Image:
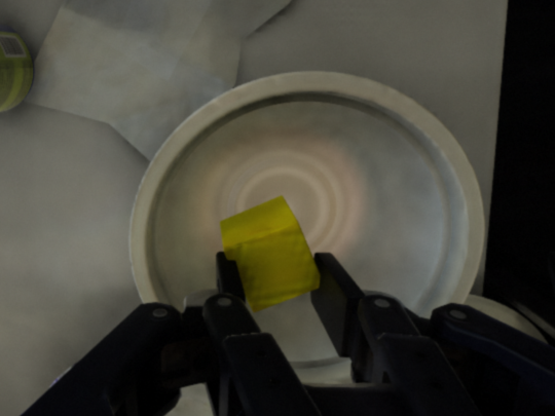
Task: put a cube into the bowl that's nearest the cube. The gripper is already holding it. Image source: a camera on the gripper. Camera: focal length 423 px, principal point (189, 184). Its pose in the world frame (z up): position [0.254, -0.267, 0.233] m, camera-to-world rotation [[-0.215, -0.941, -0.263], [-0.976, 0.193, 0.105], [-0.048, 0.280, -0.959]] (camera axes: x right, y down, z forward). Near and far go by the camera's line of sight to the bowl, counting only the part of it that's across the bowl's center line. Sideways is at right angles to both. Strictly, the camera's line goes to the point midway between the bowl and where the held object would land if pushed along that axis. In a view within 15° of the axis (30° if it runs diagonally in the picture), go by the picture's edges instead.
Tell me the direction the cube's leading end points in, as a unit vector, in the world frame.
[0.03, 0.03, -1.00]
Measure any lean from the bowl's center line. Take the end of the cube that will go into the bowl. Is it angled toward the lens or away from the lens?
Toward the lens
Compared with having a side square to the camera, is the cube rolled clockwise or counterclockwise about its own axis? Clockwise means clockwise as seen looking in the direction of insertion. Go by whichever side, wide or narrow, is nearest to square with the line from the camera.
counterclockwise
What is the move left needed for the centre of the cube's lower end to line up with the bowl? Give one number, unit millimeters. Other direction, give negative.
-14
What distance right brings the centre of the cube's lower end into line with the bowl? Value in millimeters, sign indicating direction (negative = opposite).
14
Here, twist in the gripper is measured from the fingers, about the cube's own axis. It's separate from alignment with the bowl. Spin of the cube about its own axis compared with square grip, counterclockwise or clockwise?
counterclockwise
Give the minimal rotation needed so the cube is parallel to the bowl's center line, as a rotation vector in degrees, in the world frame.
[-2, 2, 0]
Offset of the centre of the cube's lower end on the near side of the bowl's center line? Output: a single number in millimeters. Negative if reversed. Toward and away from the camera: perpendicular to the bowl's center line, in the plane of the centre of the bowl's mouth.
14
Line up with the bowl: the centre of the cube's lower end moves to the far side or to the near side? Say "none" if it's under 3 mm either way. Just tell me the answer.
far side
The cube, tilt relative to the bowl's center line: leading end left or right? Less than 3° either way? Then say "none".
none
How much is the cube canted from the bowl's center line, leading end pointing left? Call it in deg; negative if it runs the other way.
1
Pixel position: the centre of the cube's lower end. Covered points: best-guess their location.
(263, 236)
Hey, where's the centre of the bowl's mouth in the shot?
(302, 250)
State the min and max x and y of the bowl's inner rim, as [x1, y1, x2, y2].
[148, 92, 463, 380]
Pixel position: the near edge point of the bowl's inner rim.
(245, 104)
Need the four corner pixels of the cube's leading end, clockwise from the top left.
(219, 221), (282, 194), (306, 251), (245, 275)
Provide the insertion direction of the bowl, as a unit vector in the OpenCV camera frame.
[0.05, -0.28, 0.96]
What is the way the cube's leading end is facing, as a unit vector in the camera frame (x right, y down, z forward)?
[0.01, -0.30, 0.95]
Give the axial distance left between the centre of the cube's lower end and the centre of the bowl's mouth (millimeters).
3
